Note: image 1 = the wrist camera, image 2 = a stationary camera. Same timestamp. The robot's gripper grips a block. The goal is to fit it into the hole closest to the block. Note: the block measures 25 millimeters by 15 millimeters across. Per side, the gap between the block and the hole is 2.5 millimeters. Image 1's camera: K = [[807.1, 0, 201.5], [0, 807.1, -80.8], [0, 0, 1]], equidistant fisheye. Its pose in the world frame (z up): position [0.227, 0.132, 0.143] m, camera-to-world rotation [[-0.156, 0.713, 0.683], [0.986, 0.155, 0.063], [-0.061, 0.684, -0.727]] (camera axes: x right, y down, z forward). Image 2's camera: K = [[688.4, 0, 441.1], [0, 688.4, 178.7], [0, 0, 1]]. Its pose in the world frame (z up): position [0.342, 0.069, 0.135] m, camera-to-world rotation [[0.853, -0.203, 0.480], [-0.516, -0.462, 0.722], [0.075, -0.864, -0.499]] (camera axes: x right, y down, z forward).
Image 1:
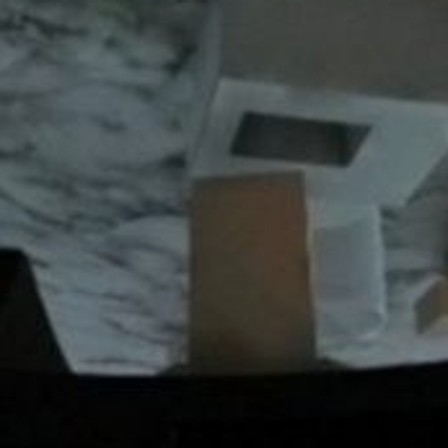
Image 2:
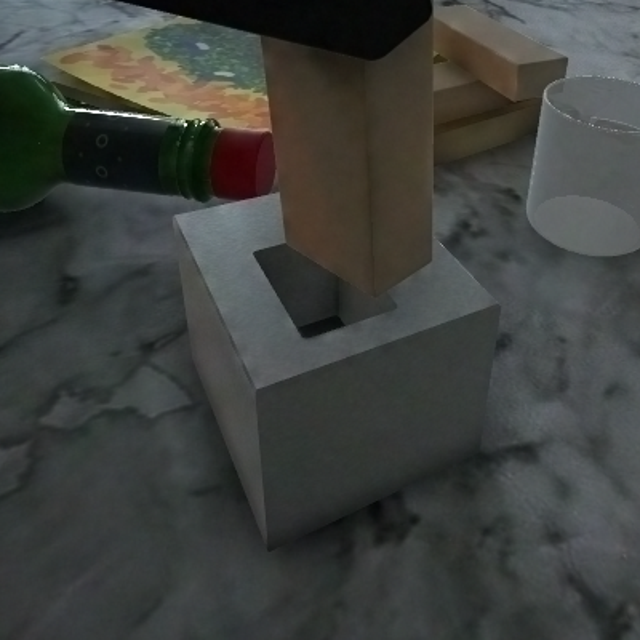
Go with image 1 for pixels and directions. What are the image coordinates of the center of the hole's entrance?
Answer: [299, 141]
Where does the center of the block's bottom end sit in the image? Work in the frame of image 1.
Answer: [250, 189]
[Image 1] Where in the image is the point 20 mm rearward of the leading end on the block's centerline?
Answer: [252, 269]
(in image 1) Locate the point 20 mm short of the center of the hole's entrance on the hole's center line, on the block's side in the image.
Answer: [299, 218]
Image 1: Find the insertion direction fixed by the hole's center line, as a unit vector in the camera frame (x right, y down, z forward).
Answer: [0.06, -0.68, 0.73]
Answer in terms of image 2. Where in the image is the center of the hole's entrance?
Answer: [322, 278]
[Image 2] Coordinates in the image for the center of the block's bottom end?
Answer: [357, 253]
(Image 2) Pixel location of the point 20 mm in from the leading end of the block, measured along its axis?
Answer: [352, 158]
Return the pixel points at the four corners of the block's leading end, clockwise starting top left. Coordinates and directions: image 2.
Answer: [283, 245], [343, 213], [434, 262], [375, 301]
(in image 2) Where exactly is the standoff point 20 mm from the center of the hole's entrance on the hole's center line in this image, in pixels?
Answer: [321, 195]
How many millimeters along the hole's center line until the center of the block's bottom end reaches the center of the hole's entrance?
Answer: 12.6 mm
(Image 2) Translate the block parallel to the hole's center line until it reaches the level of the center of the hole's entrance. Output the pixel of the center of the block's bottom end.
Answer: [357, 305]
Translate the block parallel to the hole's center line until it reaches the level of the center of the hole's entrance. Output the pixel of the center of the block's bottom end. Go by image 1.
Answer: [251, 142]
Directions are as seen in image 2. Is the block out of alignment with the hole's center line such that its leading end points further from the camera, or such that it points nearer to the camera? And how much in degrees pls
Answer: 1 deg nearer
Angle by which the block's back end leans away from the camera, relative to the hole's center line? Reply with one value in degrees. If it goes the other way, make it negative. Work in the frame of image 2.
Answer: 1
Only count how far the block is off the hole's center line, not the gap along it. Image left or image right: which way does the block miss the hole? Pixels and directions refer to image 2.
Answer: Image right
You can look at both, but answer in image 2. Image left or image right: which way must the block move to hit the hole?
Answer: Image left
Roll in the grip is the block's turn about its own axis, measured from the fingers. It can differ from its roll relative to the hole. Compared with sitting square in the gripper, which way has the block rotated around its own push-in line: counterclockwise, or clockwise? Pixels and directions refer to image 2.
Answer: It has rotated counterclockwise, by 6 degrees.
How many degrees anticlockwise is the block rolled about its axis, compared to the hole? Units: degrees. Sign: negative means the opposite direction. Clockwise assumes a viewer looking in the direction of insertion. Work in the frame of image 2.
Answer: 18
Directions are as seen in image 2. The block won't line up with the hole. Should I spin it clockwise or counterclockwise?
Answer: Spin it 18° clockwise.
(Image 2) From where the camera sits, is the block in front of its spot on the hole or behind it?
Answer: in front
